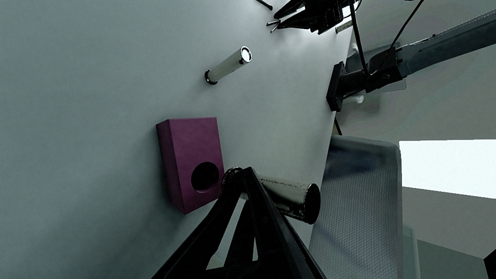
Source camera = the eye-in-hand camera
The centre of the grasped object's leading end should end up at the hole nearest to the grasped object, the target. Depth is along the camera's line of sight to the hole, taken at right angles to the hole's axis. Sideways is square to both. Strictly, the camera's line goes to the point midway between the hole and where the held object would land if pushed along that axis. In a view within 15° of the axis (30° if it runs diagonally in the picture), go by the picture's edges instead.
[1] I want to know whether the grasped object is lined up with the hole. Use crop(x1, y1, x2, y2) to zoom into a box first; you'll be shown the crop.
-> crop(150, 80, 340, 270)
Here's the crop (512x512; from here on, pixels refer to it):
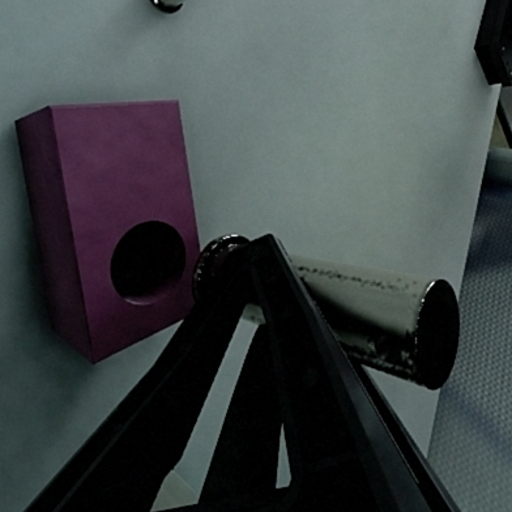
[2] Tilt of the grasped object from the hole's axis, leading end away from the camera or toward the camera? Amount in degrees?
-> 0°
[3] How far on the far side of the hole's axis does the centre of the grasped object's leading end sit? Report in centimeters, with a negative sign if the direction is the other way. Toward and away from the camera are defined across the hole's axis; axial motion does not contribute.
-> +1.26
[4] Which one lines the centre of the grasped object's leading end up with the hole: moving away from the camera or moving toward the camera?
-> toward
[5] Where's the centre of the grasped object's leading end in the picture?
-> (226, 276)
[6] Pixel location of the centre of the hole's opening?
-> (150, 262)
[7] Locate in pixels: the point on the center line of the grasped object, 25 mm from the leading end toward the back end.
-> (286, 292)
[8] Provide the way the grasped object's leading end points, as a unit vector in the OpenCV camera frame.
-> [-0.69, 0.04, 0.72]
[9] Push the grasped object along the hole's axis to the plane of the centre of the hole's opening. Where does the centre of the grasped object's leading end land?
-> (183, 264)
